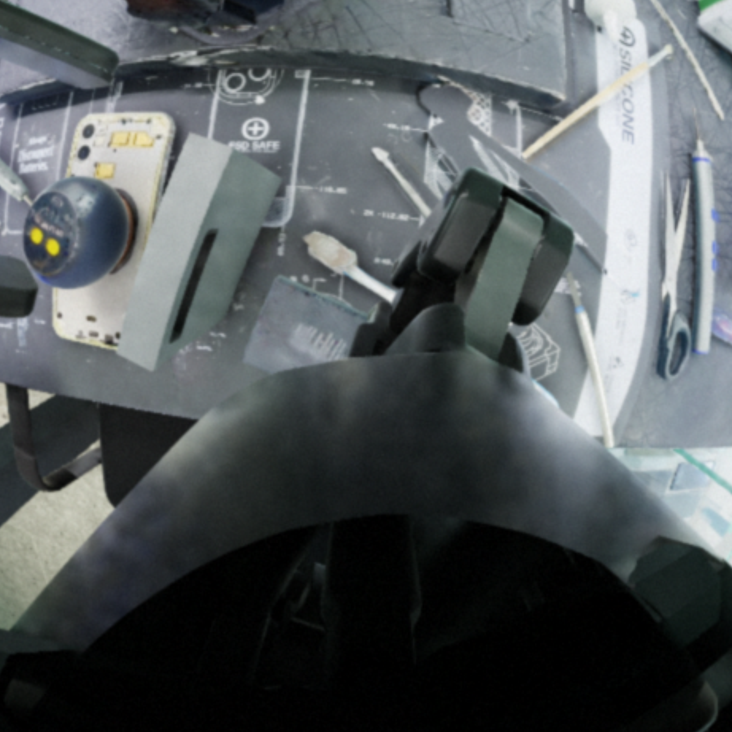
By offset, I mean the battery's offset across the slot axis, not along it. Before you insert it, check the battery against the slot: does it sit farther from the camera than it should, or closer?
Farther
